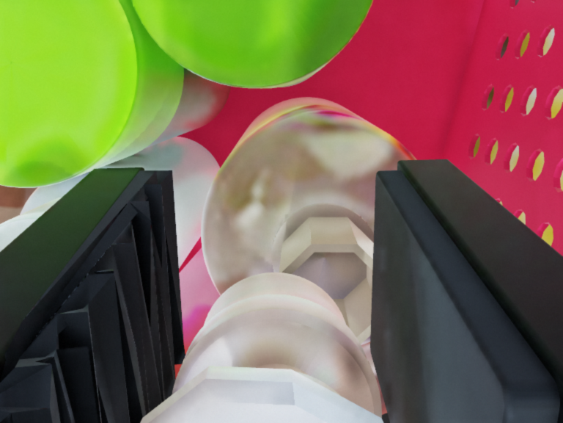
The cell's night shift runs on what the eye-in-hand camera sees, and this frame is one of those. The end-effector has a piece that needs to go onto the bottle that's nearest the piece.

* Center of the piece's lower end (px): (275, 345)
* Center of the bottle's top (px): (333, 298)
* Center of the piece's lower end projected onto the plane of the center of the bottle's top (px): (276, 327)
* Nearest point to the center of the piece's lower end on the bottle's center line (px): (336, 315)
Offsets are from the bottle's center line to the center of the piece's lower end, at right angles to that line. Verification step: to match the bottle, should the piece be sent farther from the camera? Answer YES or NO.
NO
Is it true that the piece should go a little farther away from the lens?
No
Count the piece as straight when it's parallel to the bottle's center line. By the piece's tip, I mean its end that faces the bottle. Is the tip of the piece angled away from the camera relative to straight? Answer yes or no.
yes
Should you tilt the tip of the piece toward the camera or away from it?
toward
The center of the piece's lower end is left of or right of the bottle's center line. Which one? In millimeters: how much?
Left, 9.8 mm
